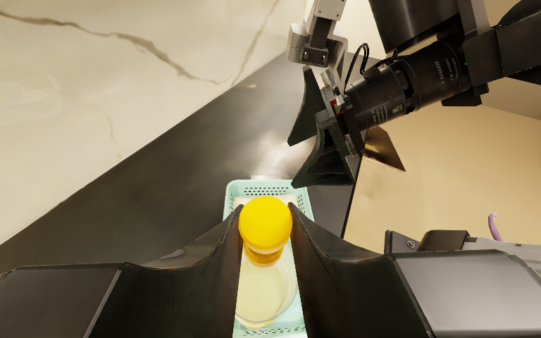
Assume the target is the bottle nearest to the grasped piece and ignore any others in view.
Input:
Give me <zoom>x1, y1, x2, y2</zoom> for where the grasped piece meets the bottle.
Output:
<zoom>210, 190, 310, 290</zoom>
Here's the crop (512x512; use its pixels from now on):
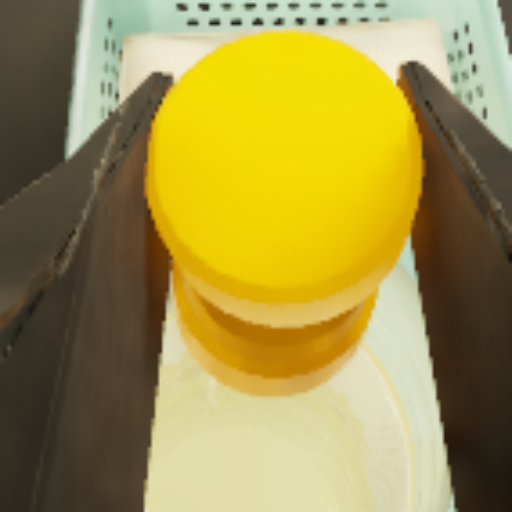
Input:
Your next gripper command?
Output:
Tilt the grasped piece's rear end 4° right and 9° to the far side, pivoting on its bottom. Then slide it straight on.
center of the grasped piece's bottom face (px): (287, 191)
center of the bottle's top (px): (279, 248)
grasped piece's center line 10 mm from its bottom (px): (284, 166)
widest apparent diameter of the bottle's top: 190 px
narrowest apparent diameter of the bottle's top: 184 px
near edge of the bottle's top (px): (264, 347)
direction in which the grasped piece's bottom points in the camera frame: [0.01, 0.55, 0.84]
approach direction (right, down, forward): [-0.08, 0.66, 0.74]
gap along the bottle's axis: 19.0 mm
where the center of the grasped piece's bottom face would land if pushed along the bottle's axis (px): (278, 249)
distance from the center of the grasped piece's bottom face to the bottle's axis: 0.2 mm
